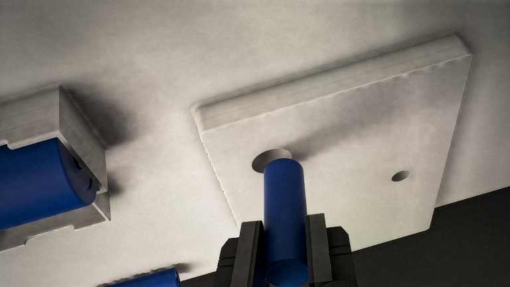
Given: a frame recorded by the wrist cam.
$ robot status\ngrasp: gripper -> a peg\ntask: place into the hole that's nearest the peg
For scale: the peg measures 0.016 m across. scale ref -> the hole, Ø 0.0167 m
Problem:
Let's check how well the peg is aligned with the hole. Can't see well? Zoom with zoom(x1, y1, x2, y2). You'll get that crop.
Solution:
zoom(200, 47, 440, 287)
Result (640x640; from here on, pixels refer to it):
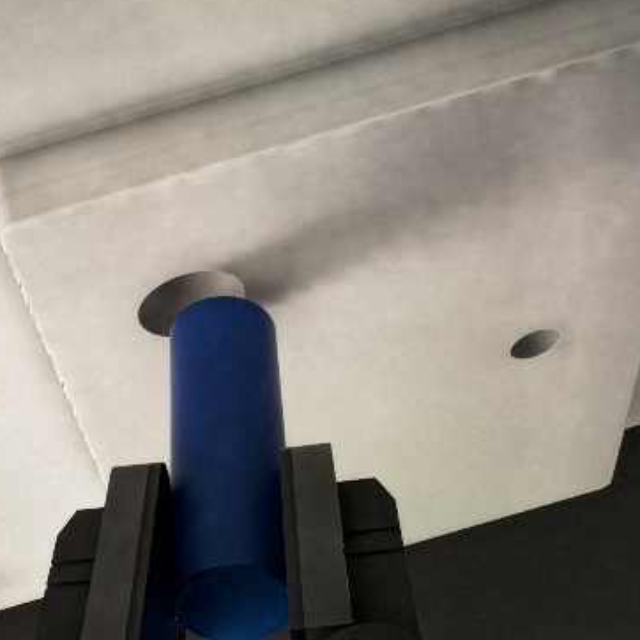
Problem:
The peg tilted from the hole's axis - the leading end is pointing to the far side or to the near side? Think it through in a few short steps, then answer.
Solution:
If it were straight, the peg would be seen about 58° from end-on
It's seen about 44° from end-on
Its tail end leans 58 - 44 = 14° to the near side, so its leading end points to the far side
So: Far side
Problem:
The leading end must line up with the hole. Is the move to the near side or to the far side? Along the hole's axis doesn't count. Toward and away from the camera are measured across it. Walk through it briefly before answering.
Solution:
Leading end at [222, 333], hole at [191, 305]
Gap along the axis ≈ 7.3 mm
Pushed straight in, it lands at [210, 294]
Its miss has a component of 4.9 px to the near side
Scale that way ≈ 3.57 px/mm
Offset = 4.9 / 3.57 = 1.4 mm
So: Far side
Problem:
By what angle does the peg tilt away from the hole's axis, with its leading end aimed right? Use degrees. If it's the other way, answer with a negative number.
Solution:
11
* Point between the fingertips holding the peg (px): [231, 544]
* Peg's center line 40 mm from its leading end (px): [232, 548]
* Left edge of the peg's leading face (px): [171, 342]
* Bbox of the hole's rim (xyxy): [139, 271, 244, 337]
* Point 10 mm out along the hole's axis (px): [208, 358]
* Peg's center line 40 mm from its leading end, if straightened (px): [299, 575]
